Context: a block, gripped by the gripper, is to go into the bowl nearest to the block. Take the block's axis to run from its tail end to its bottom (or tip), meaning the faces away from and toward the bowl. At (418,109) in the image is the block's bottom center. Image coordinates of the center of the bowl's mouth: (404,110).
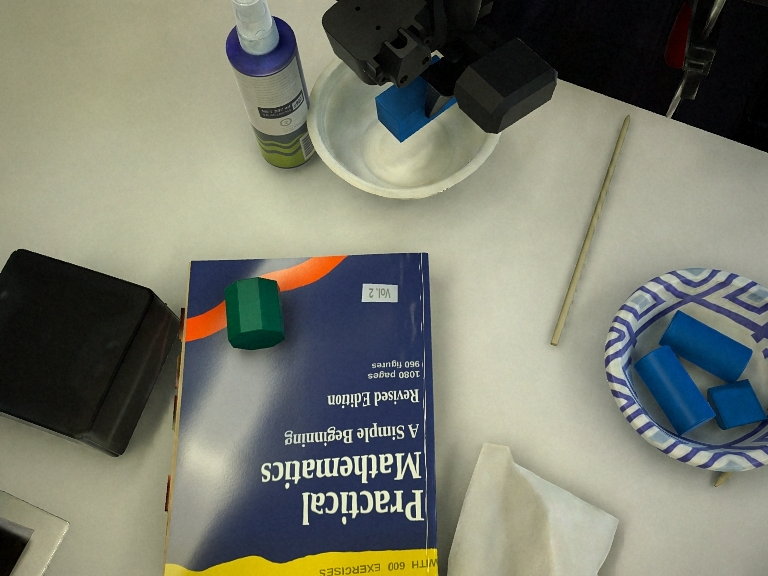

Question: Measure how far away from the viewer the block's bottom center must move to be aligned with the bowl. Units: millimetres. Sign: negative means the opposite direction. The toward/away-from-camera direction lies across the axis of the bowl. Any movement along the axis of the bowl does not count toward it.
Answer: 1.7

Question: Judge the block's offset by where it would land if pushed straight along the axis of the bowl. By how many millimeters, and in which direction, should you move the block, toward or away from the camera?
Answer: 1.7 mm away from the camera

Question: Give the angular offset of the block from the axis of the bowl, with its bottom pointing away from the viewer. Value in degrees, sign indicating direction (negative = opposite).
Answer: 1
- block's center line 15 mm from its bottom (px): (418,98)
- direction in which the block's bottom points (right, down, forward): [0.07, 0.37, 0.92]
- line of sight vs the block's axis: 34°
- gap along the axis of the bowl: 2.6 mm
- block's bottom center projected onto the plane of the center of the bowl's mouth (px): (418,111)
